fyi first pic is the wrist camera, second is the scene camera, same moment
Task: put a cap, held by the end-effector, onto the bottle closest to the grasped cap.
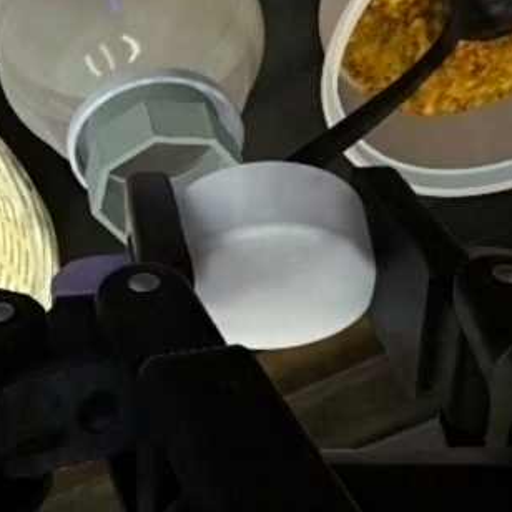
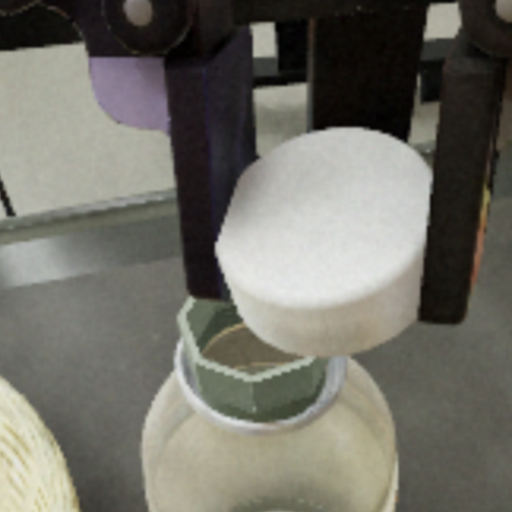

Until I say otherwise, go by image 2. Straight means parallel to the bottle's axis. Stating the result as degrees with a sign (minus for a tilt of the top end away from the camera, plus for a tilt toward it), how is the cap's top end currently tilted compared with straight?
+4°
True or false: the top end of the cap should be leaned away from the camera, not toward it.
True
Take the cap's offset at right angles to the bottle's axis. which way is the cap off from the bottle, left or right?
right
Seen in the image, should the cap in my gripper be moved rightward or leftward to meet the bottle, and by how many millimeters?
Leftward, 13.3 mm
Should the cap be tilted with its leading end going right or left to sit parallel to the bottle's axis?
left
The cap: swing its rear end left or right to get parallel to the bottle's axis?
right
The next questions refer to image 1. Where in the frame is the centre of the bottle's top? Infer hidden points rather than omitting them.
(169, 195)
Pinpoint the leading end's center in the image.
(261, 228)
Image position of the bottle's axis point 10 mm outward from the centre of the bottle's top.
(181, 234)
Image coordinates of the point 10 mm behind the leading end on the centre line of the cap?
(267, 276)
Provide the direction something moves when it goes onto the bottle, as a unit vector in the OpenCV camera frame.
[-0.10, -0.64, 0.77]
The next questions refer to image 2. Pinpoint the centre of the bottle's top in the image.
(256, 315)
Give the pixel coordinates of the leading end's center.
(334, 268)
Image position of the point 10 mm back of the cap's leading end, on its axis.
(325, 228)
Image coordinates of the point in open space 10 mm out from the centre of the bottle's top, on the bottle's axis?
(254, 278)
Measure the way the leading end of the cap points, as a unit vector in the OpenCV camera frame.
[0.29, 0.41, 0.86]
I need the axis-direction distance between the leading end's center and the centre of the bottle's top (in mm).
12.8 mm
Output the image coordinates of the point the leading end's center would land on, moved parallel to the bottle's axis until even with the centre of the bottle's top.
(330, 317)
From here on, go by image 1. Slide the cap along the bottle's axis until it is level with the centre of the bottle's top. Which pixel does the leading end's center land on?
(242, 178)
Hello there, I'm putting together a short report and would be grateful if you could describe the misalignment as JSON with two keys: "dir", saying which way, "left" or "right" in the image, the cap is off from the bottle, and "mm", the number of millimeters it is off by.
{"dir": "right", "mm": 13.2}
